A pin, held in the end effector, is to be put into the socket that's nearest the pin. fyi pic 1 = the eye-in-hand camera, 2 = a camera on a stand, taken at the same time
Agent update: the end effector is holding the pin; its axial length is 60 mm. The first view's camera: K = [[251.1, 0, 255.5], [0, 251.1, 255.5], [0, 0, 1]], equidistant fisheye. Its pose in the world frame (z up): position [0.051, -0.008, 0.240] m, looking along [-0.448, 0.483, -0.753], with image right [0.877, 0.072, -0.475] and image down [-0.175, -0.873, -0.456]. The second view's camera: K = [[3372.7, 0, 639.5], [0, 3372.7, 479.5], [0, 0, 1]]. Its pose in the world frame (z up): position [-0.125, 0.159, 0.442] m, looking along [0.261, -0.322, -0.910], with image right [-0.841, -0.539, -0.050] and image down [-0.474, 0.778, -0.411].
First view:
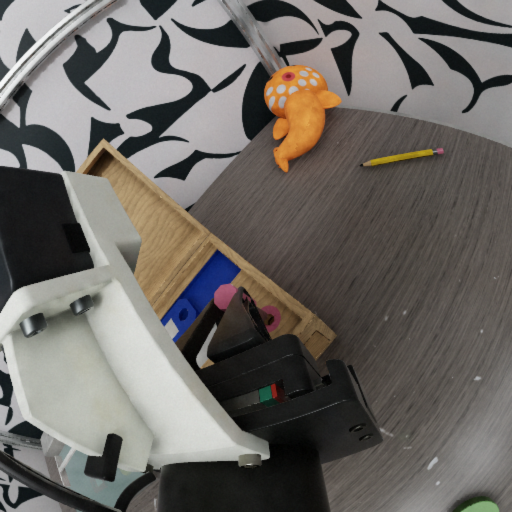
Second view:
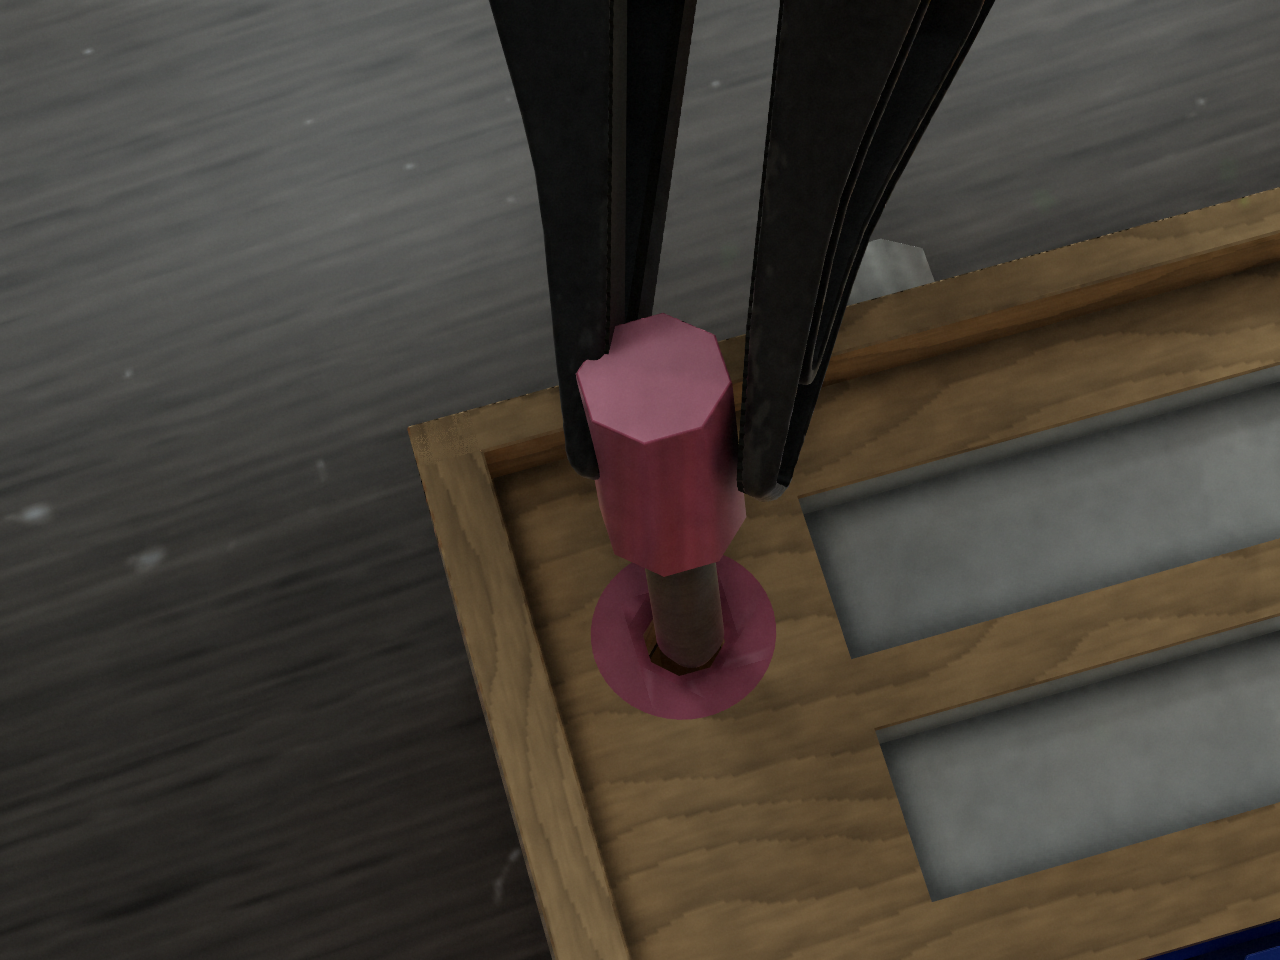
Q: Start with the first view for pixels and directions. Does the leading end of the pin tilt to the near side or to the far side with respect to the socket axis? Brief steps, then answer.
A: If it were straight, the pin would be seen about 31° from end-on
It's seen about 25° from end-on
Its tail end leans 31 - 25 = 6° to the near side, so its leading end points to the far side
Answer: Far side

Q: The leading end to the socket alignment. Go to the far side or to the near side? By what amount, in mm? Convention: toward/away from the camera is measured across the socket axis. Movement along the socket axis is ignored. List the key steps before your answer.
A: The first view: leading end at (264,316), socket at (267,318)
The second view: leading end at (692,649), socket at (683,632)
Let g be the gap along the axis, d the offset away from the first view's camera, and s the offset downward in the first view
s ≈ -0.2 mm
In the first view it looks 3.0 mm out along the axis: 0.5 g + 0.86 d = 3.0
In the second view it looks -2.1 mm out along the axis: 0.37 g - 0.86 d + 0.35 s = -2.1
Solving: g = 1.1 mm, d = 2.8 mm
Answer: 2.8 mm to the near side

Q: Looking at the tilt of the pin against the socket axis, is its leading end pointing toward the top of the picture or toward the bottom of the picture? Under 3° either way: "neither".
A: neither

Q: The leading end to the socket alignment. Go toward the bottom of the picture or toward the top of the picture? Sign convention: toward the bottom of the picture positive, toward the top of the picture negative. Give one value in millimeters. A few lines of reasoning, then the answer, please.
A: Leading end at (264,316), socket at (267,318)
Gap along the axis ≈ 1.1 mm
Pushed straight in, it lands at (265,317)
Its miss has a component of 0.3 px toward the top of the picture
Scale that way ≈ 1.28 px/mm
Offset = 0.3 / 1.28 = 0.2 mm
Answer: 0.2

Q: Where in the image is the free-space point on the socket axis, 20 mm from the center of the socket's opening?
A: (255,311)

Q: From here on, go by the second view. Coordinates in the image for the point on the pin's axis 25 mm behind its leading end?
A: (677,544)

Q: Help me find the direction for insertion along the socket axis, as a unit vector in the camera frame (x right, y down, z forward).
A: [0.05, 0.41, 0.91]

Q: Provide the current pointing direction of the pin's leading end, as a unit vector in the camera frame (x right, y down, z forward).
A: [0.08, 0.51, 0.86]

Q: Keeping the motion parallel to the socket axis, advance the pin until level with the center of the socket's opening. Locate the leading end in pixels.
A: (692,652)

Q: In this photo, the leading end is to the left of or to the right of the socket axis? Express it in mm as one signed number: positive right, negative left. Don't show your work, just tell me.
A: 0.9
